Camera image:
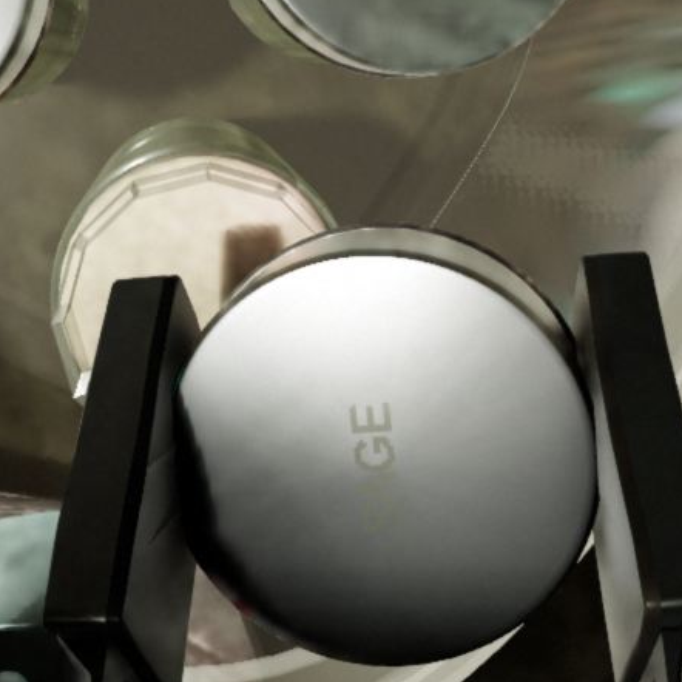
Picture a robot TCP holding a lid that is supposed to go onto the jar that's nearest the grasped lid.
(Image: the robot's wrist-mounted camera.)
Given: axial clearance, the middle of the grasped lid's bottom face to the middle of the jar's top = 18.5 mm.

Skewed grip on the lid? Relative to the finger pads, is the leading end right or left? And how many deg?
3° right
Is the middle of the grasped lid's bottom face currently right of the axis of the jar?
Yes
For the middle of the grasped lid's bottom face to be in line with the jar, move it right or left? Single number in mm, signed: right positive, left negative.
-16
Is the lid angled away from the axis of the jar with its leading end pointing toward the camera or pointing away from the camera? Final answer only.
Away
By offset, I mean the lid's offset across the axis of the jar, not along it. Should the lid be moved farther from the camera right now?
No
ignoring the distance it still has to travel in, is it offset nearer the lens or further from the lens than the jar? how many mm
further from the lens, 13 mm
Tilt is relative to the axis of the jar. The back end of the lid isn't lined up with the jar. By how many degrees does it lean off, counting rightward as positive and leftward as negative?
-15°
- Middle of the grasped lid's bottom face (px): [388, 421]
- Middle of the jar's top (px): [208, 322]
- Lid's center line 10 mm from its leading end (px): [380, 453]
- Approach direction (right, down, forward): [-0.15, -0.20, 0.97]
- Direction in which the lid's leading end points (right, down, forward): [0.12, -0.19, 0.97]
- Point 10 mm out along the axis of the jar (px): [211, 343]
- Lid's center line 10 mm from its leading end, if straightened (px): [407, 454]
